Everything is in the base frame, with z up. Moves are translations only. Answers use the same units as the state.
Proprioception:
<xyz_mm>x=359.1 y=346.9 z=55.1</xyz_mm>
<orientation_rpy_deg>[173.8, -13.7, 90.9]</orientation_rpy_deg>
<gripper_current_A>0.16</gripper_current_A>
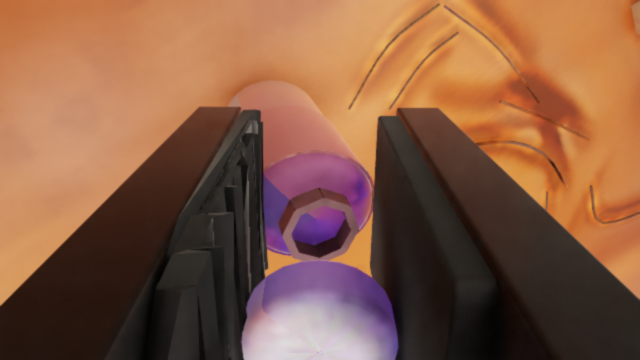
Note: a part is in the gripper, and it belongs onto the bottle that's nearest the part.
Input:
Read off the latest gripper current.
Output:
0.16 A

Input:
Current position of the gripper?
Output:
x=359.1 y=346.9 z=55.1

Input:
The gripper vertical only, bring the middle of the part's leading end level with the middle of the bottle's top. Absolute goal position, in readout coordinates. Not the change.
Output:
x=359.1 y=346.9 z=31.3

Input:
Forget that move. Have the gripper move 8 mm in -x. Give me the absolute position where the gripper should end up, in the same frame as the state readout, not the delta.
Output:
x=351.1 y=346.9 z=55.1
